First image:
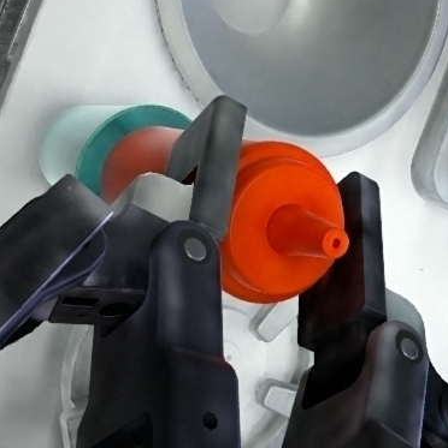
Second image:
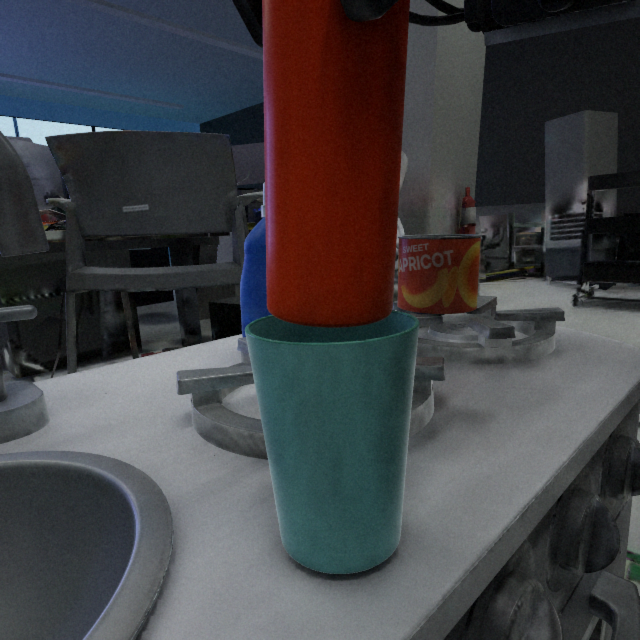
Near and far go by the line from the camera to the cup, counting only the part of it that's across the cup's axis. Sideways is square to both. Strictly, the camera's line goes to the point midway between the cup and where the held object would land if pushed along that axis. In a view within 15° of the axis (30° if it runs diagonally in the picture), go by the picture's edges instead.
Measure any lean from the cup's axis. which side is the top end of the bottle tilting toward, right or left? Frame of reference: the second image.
right

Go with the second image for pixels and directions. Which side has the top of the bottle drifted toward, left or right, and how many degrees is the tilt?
Right, 3°

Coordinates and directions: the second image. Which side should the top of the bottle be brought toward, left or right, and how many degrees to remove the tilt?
Left, 3°

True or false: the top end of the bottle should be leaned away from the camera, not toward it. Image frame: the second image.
True

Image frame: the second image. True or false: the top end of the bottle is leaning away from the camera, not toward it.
False

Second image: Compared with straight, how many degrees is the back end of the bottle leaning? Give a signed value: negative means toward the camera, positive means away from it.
-6°
